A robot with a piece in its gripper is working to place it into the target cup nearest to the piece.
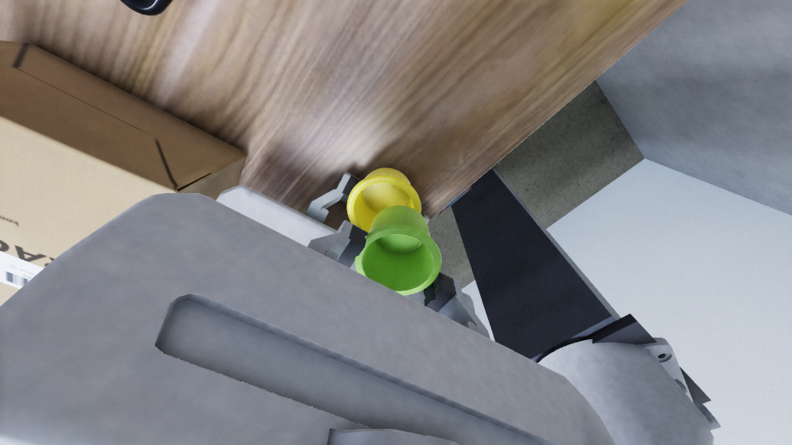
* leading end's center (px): (399, 230)
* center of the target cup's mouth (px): (383, 211)
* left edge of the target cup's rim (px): (353, 208)
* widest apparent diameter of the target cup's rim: 61 px
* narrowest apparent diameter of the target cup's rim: 53 px
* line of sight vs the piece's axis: 32°
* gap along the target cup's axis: 1.79 cm
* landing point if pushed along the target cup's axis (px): (399, 218)
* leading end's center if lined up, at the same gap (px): (382, 223)
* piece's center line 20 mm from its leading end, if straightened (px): (399, 246)
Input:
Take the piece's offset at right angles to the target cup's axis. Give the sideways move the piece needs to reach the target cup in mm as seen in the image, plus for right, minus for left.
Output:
-12.3 mm
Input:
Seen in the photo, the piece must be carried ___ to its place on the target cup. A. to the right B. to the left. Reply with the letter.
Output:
B
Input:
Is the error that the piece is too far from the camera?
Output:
Yes
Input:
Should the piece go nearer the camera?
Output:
Yes
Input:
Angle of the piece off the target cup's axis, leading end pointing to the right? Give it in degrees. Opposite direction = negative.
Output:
1
